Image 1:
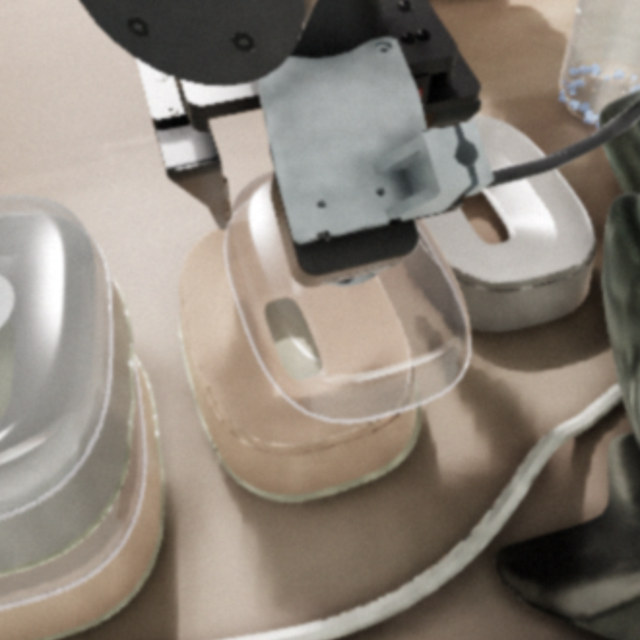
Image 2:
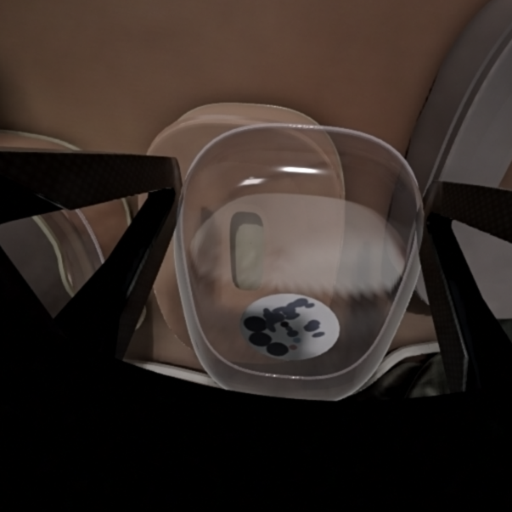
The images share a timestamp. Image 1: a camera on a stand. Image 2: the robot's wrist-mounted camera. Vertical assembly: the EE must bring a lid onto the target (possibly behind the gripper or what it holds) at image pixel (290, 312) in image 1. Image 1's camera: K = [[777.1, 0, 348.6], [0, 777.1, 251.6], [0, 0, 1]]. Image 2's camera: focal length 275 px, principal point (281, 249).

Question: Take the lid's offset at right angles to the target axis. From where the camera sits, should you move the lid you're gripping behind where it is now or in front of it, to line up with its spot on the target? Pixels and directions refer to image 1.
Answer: In front

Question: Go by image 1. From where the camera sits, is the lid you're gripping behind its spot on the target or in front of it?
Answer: Behind

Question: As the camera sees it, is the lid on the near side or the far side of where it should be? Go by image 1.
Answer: the far side

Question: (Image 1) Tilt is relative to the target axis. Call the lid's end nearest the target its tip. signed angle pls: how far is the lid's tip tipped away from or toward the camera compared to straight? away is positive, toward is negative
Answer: +4°

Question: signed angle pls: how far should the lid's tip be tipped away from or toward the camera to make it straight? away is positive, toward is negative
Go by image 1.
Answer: -4°

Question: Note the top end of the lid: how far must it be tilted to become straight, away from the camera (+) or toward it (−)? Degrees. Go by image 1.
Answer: 4°

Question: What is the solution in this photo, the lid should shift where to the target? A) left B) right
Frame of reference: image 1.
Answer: A

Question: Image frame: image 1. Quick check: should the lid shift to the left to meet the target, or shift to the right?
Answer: It should shift to the left.

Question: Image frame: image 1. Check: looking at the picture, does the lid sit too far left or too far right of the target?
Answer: Too far right
